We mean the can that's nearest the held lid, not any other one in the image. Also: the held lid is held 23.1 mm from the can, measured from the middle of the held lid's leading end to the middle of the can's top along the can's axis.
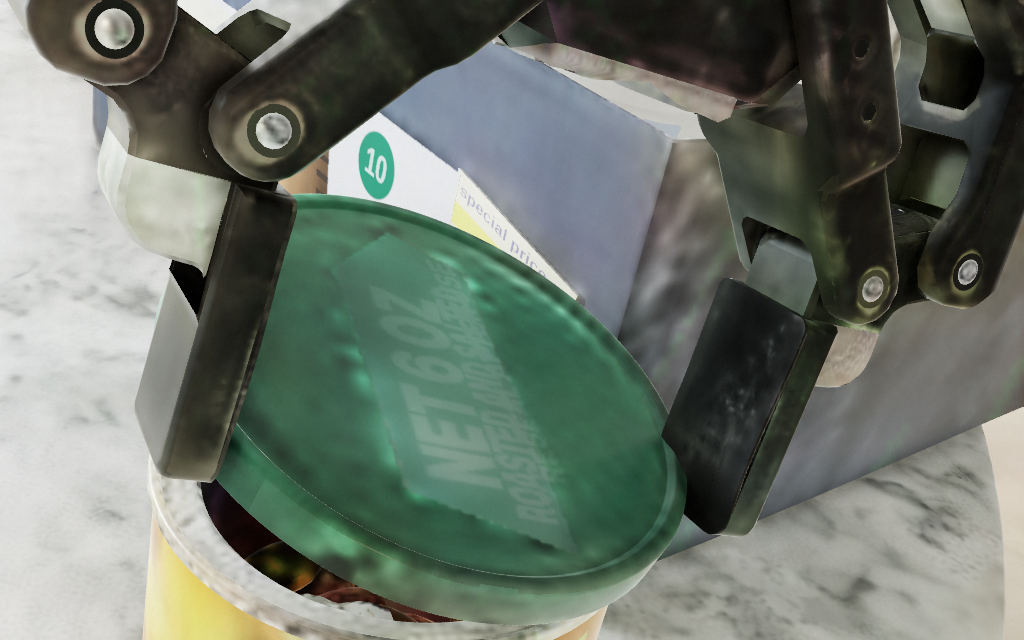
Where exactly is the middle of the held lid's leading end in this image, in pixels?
[428, 398]
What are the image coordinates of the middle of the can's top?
[401, 469]
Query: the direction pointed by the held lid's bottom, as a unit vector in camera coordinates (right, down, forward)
[-0.45, 0.74, 0.50]
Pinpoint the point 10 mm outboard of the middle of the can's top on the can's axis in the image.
[410, 423]
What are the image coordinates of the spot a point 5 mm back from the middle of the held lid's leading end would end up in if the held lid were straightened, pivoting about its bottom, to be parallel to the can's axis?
[434, 371]
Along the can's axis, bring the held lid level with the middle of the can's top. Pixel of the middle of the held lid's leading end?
[404, 511]
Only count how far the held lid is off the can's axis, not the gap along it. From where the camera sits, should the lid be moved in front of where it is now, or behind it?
behind
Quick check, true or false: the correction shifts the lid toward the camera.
False
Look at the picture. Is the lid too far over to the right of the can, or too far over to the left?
right
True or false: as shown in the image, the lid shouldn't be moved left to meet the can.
False
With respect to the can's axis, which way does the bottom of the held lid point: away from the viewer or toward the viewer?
Away
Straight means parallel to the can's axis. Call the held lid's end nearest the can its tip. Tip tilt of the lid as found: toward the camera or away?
As found, the tip is tilted 4° away from the camera.
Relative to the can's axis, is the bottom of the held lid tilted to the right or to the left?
Left
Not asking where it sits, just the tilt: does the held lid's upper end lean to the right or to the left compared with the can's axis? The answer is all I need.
Right
